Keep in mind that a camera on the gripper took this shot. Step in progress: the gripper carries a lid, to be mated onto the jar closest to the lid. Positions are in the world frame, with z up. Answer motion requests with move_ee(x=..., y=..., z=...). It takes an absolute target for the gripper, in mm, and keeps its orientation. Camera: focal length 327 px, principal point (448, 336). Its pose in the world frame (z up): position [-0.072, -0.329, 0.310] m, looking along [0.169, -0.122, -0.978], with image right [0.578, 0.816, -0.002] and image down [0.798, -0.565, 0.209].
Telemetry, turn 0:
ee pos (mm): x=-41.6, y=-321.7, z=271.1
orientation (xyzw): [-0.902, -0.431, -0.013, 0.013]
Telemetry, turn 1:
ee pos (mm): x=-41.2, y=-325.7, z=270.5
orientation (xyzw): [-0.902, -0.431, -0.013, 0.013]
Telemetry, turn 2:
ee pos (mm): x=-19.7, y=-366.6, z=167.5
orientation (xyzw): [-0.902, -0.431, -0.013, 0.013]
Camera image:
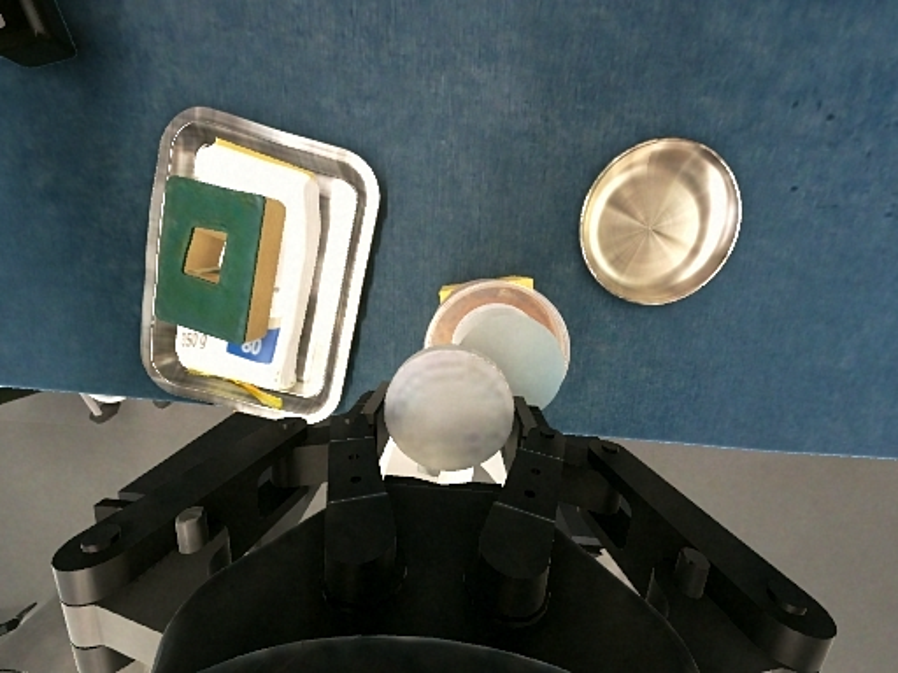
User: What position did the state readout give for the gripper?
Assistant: x=-19.7, y=-366.6, z=167.5

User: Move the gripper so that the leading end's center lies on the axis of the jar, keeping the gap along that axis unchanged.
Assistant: move_ee(x=-15.9, y=-338.3, z=167.5)

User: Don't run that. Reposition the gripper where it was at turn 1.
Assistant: move_ee(x=-41.2, y=-325.7, z=270.5)
